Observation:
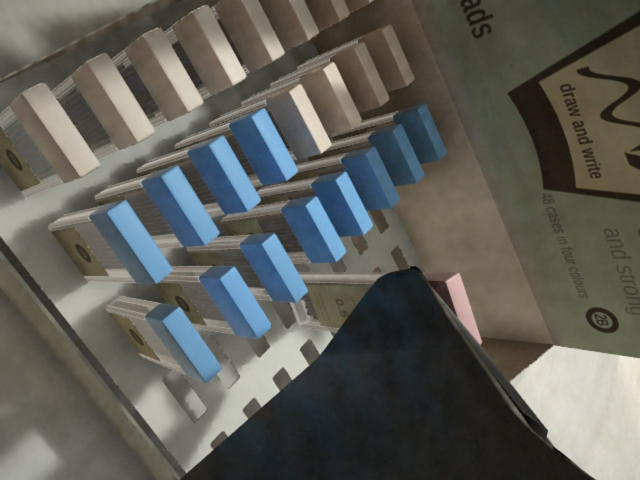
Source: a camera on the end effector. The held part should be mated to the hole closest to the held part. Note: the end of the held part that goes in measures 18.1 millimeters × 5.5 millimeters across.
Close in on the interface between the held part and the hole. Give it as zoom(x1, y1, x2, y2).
zoom(250, 220, 400, 370)
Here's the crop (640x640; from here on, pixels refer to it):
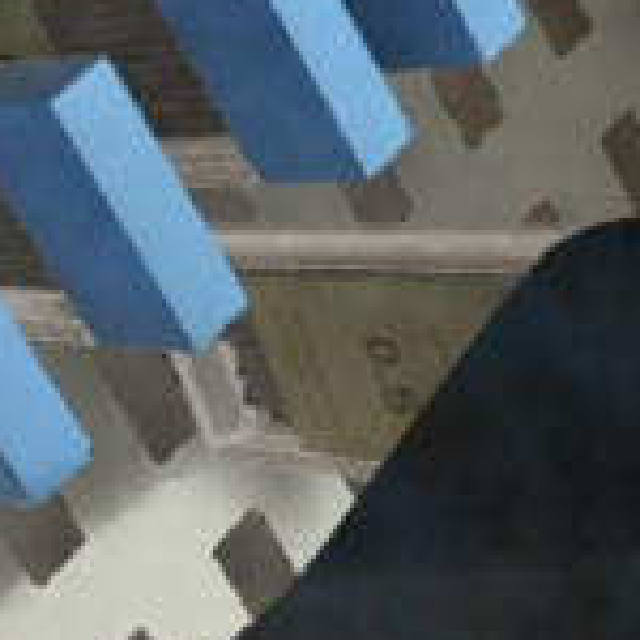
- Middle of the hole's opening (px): [128, 357]
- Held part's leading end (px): [193, 341]
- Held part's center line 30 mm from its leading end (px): [424, 358]
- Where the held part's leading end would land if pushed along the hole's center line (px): [173, 339]
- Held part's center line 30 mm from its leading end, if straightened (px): [461, 359]
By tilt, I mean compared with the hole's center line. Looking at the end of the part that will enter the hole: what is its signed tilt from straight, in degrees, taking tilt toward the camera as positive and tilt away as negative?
-6.3°
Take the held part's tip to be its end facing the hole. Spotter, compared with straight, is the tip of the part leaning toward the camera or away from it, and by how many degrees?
Away from the camera, 6.3°
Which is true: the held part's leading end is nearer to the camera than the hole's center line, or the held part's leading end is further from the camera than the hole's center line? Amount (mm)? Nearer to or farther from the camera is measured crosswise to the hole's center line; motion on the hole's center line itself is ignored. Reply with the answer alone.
Further, 4 mm
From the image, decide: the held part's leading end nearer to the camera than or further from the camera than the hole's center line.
Further
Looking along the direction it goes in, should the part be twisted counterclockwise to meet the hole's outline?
Yes.
